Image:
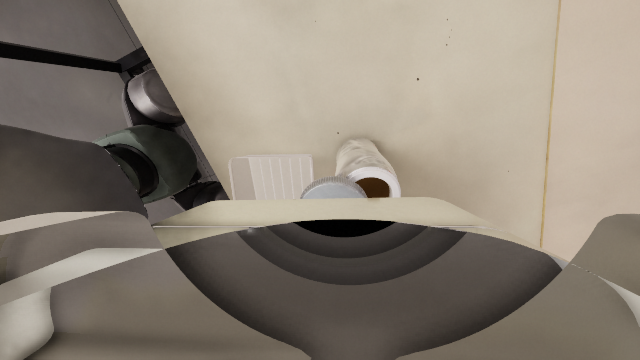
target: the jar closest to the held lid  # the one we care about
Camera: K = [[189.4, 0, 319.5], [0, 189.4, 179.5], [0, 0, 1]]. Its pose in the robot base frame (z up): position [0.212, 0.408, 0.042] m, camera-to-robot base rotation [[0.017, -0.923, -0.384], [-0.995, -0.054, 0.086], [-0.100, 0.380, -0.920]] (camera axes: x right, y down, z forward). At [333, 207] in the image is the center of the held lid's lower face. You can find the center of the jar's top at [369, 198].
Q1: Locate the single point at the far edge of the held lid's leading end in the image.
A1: [337, 234]
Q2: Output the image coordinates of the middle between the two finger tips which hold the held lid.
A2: [332, 205]
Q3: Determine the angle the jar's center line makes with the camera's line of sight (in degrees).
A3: 29°
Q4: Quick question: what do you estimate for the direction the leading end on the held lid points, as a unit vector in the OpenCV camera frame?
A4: [0.09, -0.43, 0.90]
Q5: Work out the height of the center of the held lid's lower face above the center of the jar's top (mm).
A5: 3.5 mm
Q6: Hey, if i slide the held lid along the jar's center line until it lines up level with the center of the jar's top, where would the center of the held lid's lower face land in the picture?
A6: [333, 204]
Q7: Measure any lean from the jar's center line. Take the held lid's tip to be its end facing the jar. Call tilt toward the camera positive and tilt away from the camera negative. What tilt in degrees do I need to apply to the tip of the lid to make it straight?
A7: -3°
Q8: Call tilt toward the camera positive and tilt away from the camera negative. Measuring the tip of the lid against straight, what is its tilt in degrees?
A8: +3°
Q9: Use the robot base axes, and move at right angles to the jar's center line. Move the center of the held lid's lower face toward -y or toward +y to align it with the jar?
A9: -y
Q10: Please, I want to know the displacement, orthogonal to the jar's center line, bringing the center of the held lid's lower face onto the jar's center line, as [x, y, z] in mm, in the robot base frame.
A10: [7.0, -25.4, 0.0]
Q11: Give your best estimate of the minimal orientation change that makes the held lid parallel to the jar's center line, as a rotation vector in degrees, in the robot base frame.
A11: [-1, 3, 0]
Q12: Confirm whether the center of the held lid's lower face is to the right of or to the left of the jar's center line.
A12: Left
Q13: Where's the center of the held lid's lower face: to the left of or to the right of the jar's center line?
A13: Left
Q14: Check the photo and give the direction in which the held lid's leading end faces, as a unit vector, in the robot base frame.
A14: [0.05, 0.01, -1.00]
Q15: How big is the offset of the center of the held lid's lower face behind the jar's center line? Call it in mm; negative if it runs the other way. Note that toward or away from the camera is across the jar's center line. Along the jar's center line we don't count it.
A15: 2.5
